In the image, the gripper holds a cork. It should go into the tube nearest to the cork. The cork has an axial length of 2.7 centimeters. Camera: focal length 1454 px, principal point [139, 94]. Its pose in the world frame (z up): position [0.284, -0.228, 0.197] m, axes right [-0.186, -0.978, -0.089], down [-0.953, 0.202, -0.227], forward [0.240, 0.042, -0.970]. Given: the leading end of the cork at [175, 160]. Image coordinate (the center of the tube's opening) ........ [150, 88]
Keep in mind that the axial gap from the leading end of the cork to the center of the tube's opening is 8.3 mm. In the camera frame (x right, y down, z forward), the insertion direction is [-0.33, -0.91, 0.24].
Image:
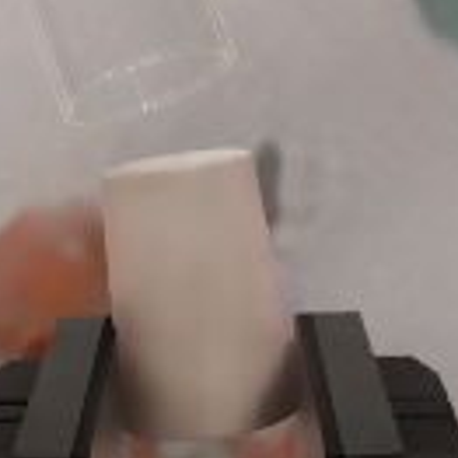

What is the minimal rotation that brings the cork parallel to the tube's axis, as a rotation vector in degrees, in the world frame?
[-3, 17, 11]
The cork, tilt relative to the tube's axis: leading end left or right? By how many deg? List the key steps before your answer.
Leading end at [175, 160]
20 mm back along its center line: [203, 349]
If it were straight, that would be at [241, 344]
The difference has a component of 38.0 px left
At about 9.75 px/mm, that's 38.0 / 9.75 = 3.9 mm
Its rear end leans asin(3.9 / 20) = 11° that way, so its leading end points right
So: 11° right
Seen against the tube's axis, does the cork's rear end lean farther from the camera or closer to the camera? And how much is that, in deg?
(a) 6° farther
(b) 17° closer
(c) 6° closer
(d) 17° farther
d
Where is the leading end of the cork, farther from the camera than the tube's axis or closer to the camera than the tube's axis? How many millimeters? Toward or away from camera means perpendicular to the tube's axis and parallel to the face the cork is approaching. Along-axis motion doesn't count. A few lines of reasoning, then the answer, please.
Leading end at [175, 160], tube at [150, 88]
Gap along the axis ≈ 8.3 mm
Pushed straight in, it lands at [148, 88]
Its miss has a component of 1.2 px closer to the camera
Scale that way ≈ 2.34 px/mm
Offset = 1.2 / 2.34 = 0.5 mm
So: 0.5 mm closer
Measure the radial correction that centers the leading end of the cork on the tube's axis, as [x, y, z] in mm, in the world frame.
[0.0, -0.1, -0.5]
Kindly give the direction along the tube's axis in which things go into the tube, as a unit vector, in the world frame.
[0.99, 0.15, 0.00]
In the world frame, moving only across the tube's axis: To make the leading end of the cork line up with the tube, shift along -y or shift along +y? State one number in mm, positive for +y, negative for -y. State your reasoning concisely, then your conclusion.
Move right ≈ 0.1 mm, along [0.15, -0.99, 0.00]
Move farther from the camera ≈ 0.5 mm, along [0.00, 0.00, -1.00]
y: 0.1 × -0.99 + 0.5 × 0.0 = -0.1 mm
So: -0.1
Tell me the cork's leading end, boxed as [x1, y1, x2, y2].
[98, 147, 252, 175]
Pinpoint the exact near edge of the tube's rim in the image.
[142, 68]
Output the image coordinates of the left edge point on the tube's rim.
[73, 116]
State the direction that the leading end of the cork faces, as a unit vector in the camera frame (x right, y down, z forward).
[-0.15, -0.99, -0.06]
